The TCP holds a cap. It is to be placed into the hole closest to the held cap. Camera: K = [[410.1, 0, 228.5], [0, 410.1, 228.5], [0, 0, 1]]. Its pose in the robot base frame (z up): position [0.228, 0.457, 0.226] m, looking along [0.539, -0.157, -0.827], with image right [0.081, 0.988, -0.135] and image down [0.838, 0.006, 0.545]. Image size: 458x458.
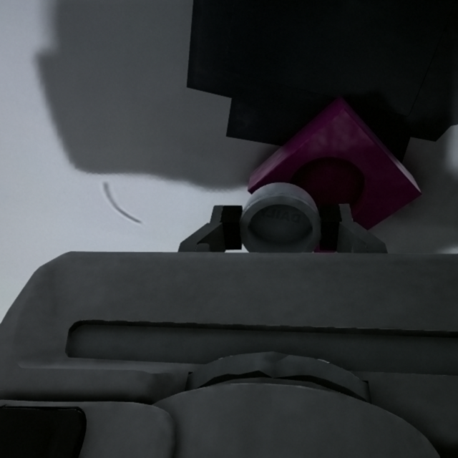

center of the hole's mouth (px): (326,193)
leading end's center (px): (280,213)
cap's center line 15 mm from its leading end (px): (279,228)
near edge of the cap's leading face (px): (278,181)
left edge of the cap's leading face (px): (245,215)
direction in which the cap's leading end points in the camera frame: [0.12, -0.53, 0.84]
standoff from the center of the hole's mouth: 14.9 mm
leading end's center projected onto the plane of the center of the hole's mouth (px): (281,199)
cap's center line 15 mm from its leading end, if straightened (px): (279,228)
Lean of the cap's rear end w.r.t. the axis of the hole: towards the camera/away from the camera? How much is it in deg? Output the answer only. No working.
towards, 1 degree
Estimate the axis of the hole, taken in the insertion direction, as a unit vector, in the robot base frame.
[0.00, 0.00, -1.00]
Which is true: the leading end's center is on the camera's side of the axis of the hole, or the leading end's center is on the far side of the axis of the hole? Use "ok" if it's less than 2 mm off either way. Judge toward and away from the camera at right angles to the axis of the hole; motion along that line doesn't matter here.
far side
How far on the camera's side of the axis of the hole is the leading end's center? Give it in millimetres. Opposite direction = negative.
-2.6
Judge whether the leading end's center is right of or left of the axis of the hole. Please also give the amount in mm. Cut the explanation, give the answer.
left, 24.9 mm
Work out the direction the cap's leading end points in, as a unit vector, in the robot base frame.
[0.01, -0.02, -1.00]
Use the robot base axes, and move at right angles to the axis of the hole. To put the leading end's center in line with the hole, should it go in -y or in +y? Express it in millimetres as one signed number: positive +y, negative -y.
24.7
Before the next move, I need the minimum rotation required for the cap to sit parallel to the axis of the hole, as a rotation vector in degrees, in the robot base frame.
[1, 1, 0]
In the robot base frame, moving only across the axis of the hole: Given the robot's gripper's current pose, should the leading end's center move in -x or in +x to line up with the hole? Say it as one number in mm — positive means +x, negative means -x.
-3.8
